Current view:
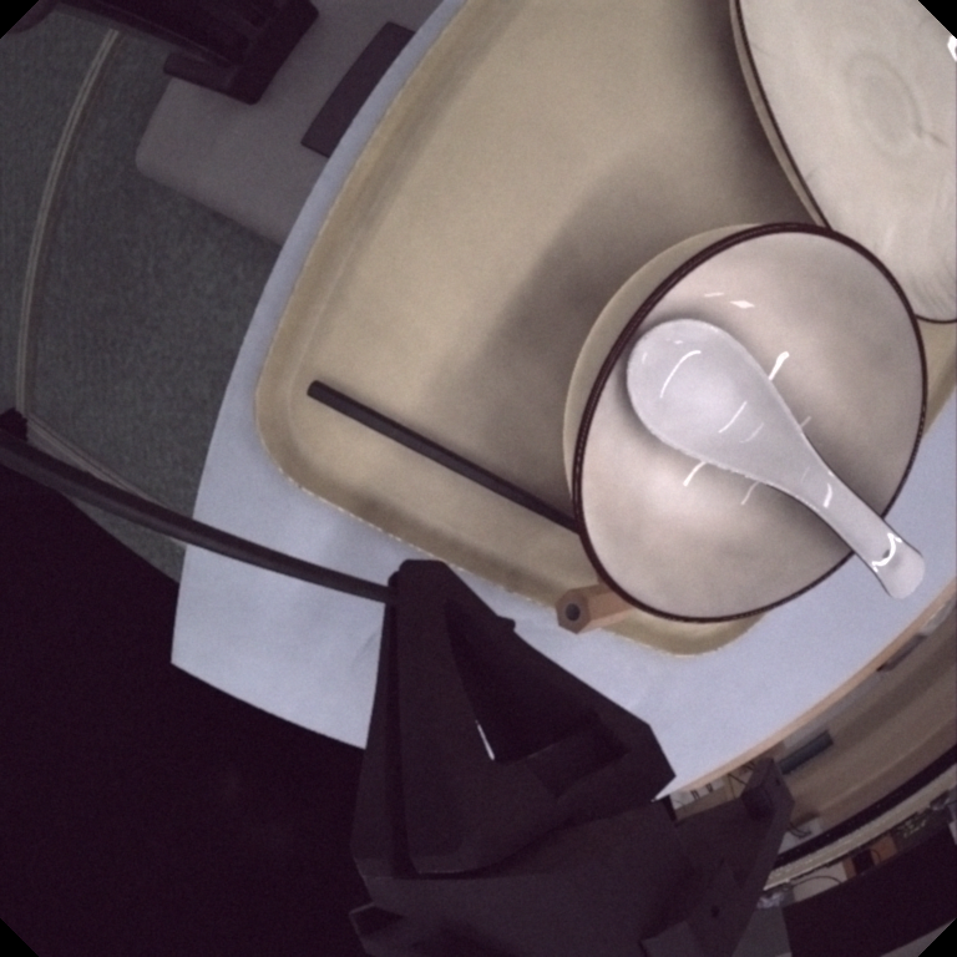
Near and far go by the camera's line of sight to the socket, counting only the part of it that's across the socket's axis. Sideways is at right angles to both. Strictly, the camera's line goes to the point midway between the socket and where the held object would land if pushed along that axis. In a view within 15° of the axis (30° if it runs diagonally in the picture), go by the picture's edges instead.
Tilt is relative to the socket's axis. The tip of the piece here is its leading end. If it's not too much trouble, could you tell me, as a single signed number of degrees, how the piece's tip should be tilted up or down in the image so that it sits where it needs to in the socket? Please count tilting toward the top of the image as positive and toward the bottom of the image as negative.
+18°

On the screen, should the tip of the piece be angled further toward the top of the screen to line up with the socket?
Yes

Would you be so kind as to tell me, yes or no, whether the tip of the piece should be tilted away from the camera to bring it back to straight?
Yes

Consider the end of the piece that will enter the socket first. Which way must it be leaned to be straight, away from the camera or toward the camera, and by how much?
Away from the camera, 5°

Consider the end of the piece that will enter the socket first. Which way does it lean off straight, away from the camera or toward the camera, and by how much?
Toward the camera, 5°
